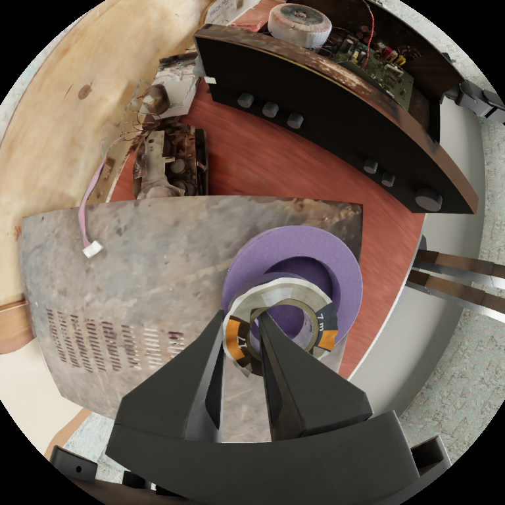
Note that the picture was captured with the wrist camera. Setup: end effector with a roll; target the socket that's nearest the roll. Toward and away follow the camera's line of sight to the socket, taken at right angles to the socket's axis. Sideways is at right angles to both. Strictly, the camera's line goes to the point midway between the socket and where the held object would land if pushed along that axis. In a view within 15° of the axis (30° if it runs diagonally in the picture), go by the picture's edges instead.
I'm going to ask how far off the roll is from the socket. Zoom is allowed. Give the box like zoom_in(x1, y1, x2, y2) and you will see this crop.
zoom_in(150, 200, 360, 410)
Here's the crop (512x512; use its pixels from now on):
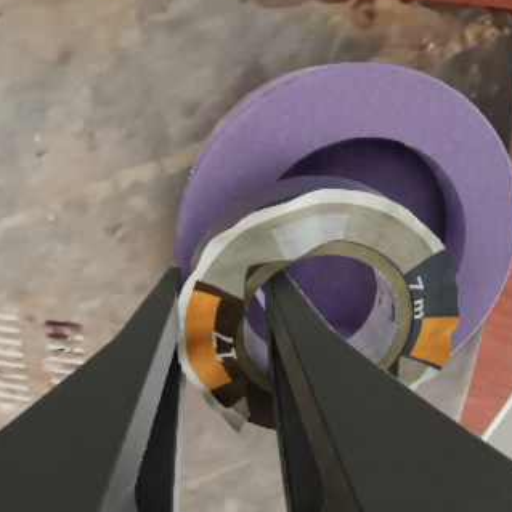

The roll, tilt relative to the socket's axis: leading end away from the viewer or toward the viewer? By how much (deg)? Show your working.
Leading end at (310, 294)
10 mm back along its center line: (317, 312)
If it were straight, that would be at (317, 313)
The difference has a component of 0.8 px toward the viewer
At about 3.71 px/mm, that's 0.8 / 3.71 = 0.2 mm
Its tail end leans asin(0.2 / 10) = 1° that way, so its leading end points away from the viewer
=> 1° away

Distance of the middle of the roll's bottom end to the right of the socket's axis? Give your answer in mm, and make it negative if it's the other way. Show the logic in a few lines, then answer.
Leading end at (310, 294), socket at (362, 251)
Gap along the axis ≈ 12.6 mm
Pushed straight in, it lands at (302, 275)
Its miss has a component of 64.2 px to the left
Scale that way ≈ 3.69 px/mm
Offset = 64.2 / 3.69 = 17.4 mm
=> -17.4
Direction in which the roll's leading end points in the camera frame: [-0.04, -0.09, 1.00]
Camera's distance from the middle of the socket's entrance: 13.6 cm
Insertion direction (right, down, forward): [-0.05, -0.11, 0.99]
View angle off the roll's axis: 26°
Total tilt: 1°
